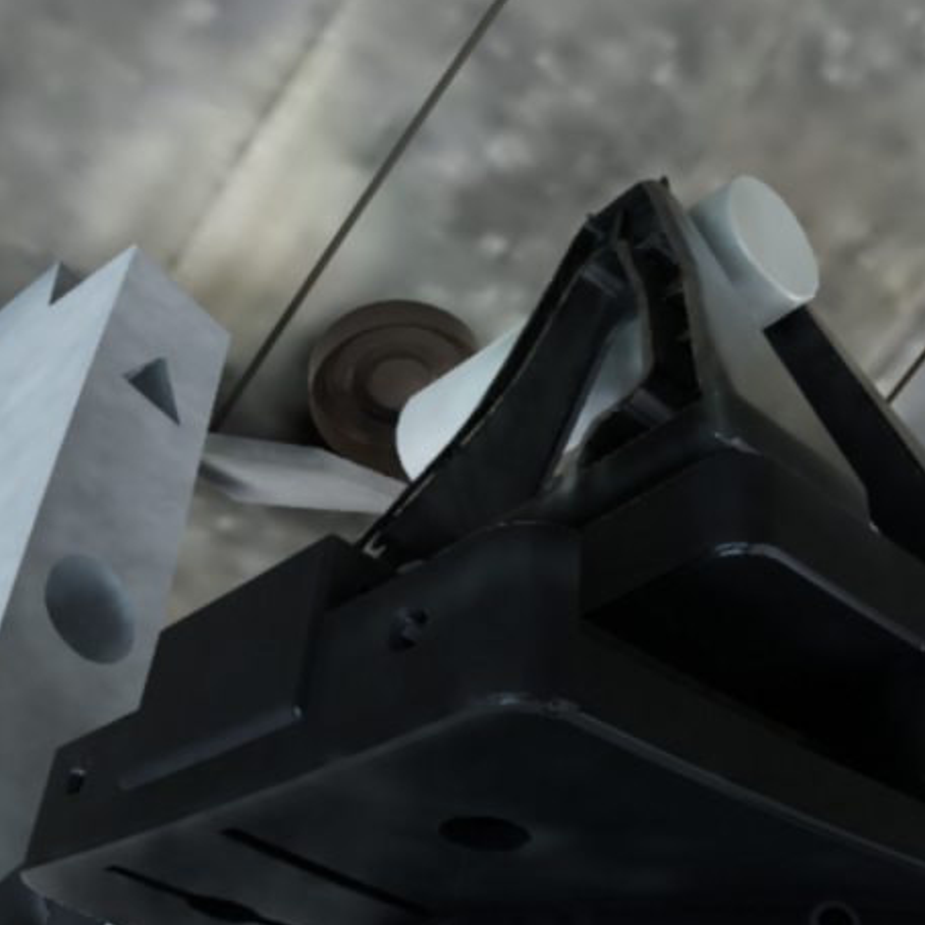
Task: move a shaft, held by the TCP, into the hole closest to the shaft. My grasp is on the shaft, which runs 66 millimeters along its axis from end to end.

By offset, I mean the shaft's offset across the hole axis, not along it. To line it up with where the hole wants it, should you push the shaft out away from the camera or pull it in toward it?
Pull in
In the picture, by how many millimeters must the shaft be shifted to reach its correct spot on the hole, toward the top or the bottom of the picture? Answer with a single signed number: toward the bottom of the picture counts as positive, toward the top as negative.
-5 mm
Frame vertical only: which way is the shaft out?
Toward the bottom
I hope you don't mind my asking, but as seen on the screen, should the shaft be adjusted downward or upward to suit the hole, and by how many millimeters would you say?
Upward, 5 mm
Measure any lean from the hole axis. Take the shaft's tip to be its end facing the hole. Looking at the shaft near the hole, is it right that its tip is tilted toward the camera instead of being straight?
No
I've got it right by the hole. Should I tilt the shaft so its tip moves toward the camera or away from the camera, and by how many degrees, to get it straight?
Tip toward the camera, 12°
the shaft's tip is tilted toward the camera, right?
no
